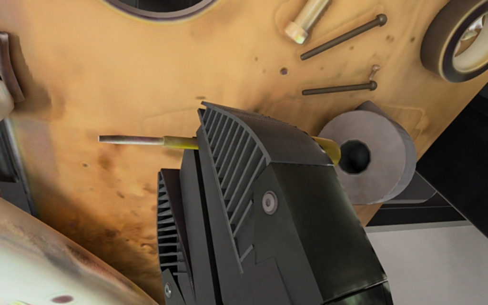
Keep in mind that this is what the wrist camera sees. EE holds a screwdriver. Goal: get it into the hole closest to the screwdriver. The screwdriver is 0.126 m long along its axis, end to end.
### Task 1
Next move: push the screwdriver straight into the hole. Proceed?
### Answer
Not yet. Tilt the screwdriver's rear end 7 degrees toward the camera, pivoting on its leading end. Move the screwdriver 4.4 mm toward the camera. Then slide it straight in.
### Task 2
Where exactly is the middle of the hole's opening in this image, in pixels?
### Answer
(353, 157)
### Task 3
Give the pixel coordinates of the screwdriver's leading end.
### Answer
(329, 154)
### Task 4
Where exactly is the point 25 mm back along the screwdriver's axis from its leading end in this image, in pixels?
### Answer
(301, 152)
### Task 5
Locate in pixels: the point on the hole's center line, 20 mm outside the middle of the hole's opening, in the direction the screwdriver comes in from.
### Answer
(338, 155)
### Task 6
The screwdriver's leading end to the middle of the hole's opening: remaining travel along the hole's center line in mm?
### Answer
22.7 mm
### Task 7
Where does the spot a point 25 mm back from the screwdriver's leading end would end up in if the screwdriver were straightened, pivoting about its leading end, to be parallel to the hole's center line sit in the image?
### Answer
(305, 151)
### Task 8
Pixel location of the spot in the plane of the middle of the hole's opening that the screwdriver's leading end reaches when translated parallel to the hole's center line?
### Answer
(346, 156)
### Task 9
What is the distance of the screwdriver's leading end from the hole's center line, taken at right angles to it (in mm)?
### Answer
4.4
